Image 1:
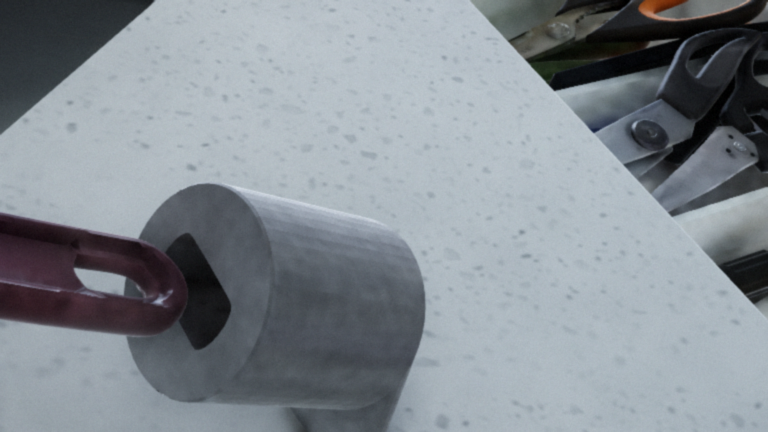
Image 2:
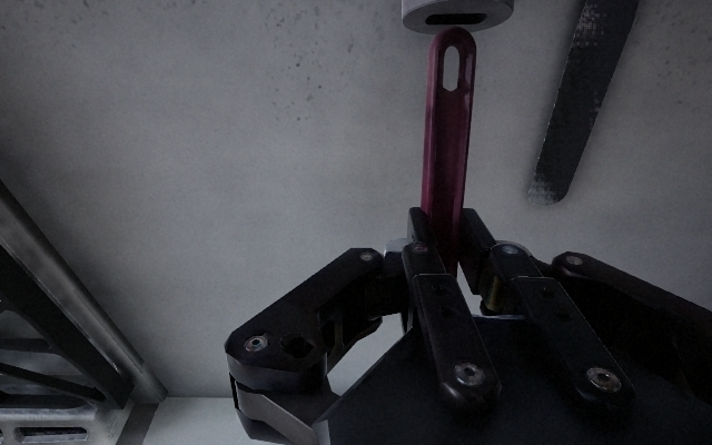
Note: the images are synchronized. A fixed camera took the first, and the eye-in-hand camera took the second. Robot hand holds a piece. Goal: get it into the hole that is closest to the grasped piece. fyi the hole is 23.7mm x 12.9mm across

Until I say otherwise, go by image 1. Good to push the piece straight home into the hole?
Not yet. Turn the piece 10° counterclockwise, as seen from its back end. Then push it straight in.

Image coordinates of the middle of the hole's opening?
(192, 290)

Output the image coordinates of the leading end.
(177, 294)

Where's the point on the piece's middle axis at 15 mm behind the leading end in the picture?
(114, 284)

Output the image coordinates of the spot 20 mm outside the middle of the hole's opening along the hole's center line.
(107, 278)

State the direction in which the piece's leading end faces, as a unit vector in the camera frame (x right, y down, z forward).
[0.64, 0.17, 0.75]

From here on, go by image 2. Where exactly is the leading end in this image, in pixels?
(453, 27)

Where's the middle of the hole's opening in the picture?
(455, 19)

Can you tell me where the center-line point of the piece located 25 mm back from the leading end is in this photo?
(449, 92)

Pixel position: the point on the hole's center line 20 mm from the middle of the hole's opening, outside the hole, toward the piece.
(452, 72)

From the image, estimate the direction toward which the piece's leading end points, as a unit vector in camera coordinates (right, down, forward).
[0.02, -0.98, -0.19]

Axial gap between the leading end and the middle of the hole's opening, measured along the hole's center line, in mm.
2.3 mm

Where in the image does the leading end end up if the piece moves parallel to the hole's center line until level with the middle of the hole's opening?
(454, 20)

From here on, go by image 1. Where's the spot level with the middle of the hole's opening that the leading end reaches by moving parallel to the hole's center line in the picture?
(187, 295)
